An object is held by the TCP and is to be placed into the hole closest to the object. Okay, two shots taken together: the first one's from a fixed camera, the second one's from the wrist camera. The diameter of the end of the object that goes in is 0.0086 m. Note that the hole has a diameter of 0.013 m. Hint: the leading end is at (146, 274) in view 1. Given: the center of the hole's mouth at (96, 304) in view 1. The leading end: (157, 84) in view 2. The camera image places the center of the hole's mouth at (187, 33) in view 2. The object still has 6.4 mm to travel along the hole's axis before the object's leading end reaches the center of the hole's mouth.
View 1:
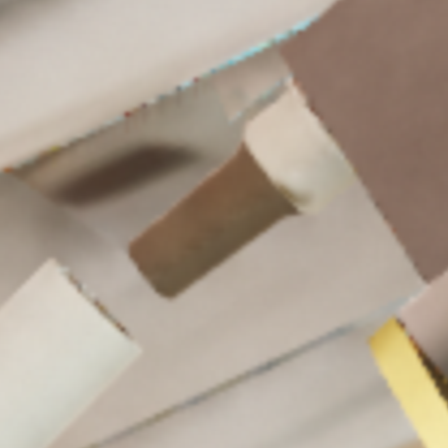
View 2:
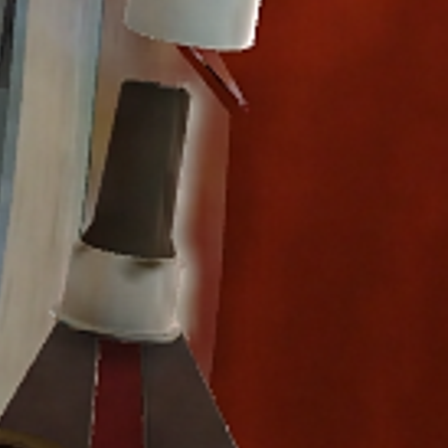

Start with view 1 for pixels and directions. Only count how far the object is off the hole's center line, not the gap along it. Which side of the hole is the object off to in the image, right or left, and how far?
Right, 2 mm
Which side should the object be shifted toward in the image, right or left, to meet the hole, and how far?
Left, 2 mm
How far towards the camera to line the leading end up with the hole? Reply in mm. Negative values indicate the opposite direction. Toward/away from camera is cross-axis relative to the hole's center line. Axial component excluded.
+2
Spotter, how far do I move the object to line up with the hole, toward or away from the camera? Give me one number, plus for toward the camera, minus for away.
+2 mm
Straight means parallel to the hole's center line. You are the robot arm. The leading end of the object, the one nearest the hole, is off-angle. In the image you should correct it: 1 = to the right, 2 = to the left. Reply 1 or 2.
1
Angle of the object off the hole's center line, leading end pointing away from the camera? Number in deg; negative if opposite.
+5
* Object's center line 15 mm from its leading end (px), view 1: (248, 194)
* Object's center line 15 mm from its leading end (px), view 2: (134, 214)
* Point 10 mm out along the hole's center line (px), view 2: (173, 118)
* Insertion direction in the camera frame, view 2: [0.16, -0.98, -0.08]
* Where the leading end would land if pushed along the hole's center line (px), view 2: (166, 30)
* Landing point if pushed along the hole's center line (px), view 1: (107, 314)
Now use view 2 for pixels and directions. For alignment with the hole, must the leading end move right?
Yes
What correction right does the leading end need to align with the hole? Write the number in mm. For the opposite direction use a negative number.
+2
